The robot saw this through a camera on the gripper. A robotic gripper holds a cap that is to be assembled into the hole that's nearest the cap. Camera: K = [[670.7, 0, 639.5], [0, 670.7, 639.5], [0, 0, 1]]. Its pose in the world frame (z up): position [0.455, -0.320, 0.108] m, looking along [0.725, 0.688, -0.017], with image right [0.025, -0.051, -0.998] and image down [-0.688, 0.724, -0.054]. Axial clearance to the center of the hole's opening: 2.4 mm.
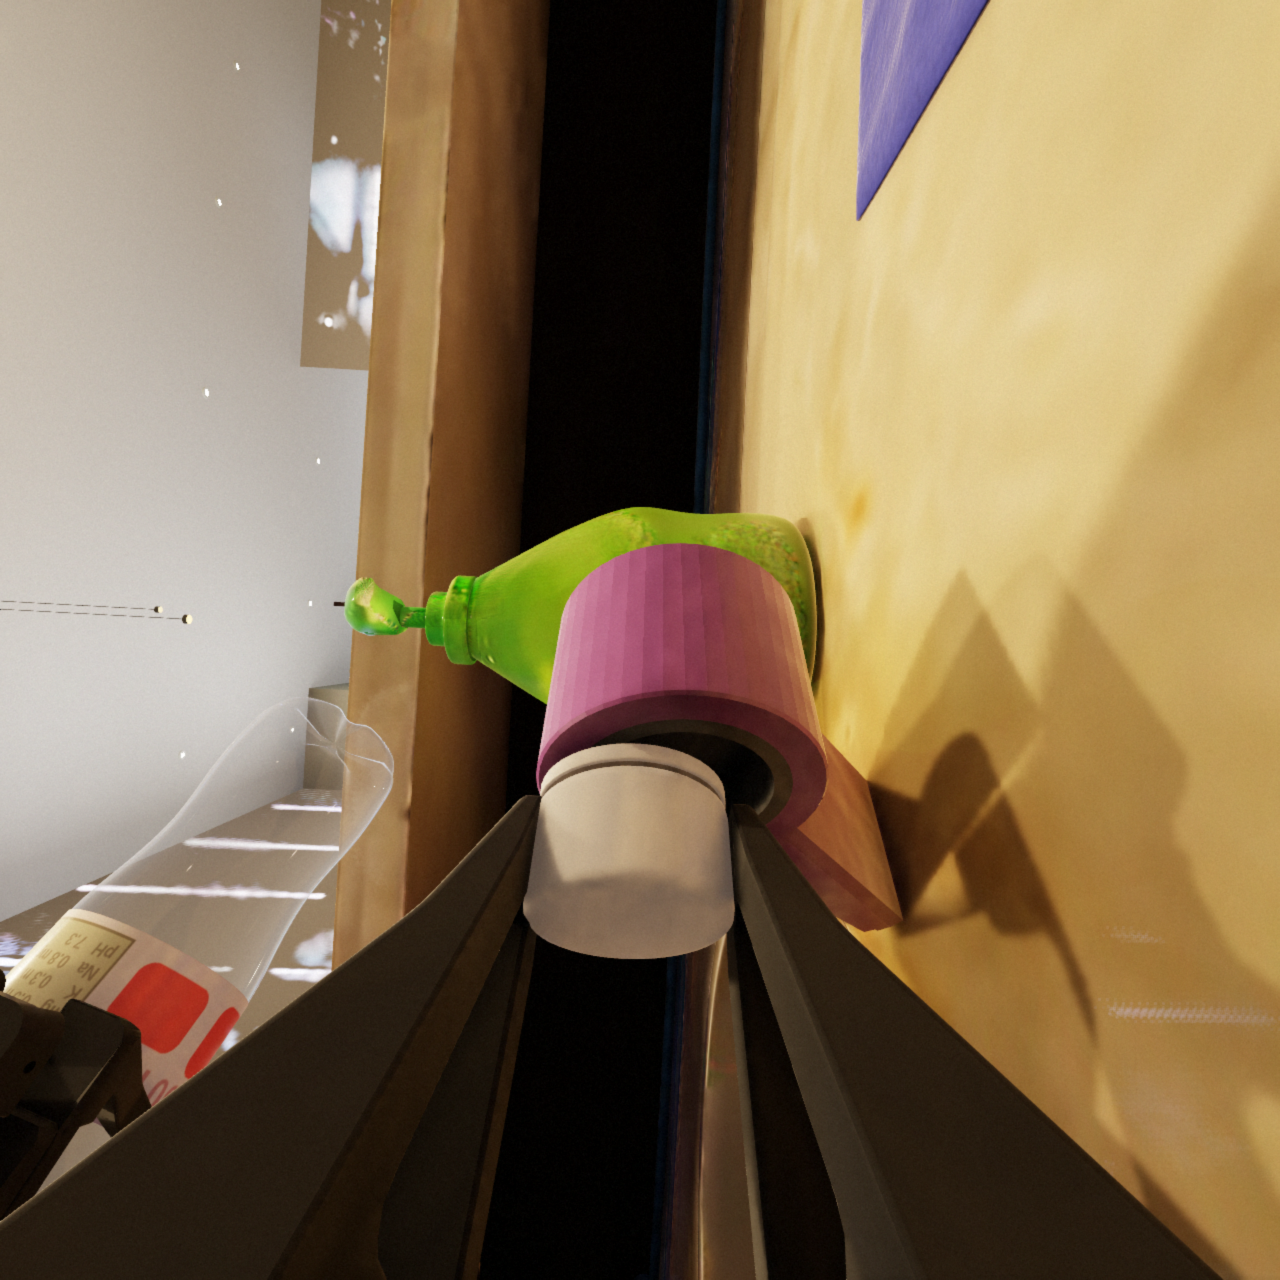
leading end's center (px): [632, 795]
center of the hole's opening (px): [681, 790]
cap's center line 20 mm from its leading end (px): [628, 915]
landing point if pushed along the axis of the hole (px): [633, 783]
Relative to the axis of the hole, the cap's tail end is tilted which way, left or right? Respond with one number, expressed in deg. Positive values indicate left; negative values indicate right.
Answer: 0
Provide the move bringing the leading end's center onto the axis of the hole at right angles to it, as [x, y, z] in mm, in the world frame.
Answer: [0.0, 1.4, -8.3]
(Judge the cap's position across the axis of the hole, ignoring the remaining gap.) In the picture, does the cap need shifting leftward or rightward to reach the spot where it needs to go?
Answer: It needs shifting rightward.
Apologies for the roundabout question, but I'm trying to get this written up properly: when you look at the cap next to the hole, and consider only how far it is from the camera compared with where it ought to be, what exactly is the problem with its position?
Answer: It's too close to the camera
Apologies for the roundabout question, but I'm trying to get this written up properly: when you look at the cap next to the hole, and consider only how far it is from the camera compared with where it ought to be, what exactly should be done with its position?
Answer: Move it farther from the camera
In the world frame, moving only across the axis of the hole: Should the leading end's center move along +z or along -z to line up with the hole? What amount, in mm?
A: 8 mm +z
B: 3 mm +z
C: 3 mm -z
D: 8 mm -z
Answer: D
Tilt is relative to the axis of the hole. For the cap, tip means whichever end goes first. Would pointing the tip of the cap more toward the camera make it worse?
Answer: Yes
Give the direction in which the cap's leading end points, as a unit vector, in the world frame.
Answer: [1.00, -0.05, 0.01]
